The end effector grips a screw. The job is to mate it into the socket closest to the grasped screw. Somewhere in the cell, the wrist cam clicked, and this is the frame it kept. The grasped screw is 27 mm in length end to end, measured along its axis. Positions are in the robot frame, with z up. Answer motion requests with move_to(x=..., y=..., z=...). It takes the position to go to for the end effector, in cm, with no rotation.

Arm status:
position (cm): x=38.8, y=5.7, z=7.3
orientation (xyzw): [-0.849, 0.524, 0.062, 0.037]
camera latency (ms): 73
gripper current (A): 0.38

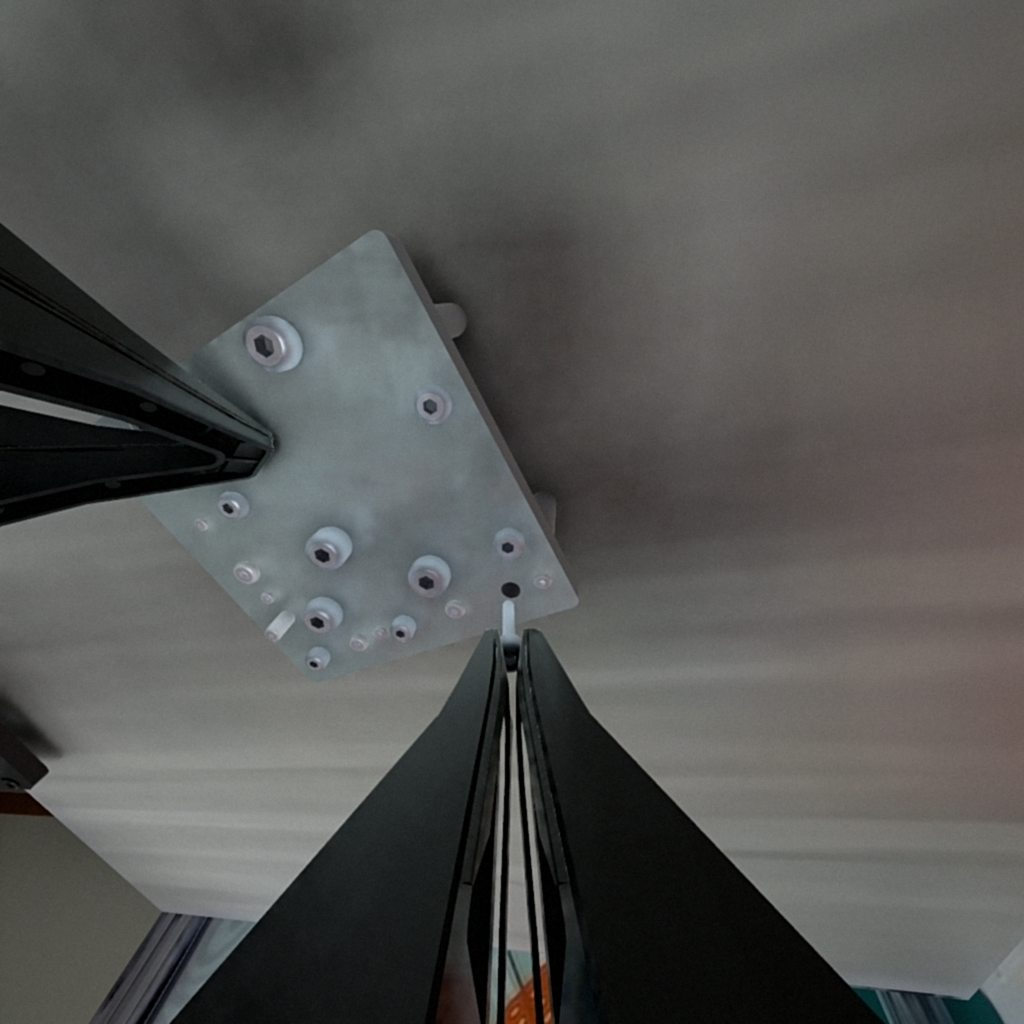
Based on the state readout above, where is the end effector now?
x=38.8, y=5.7, z=7.3

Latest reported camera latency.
73 ms

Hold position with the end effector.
move_to(x=38.8, y=5.7, z=7.3)

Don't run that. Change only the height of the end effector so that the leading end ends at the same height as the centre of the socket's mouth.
move_to(x=38.8, y=5.7, z=6.3)
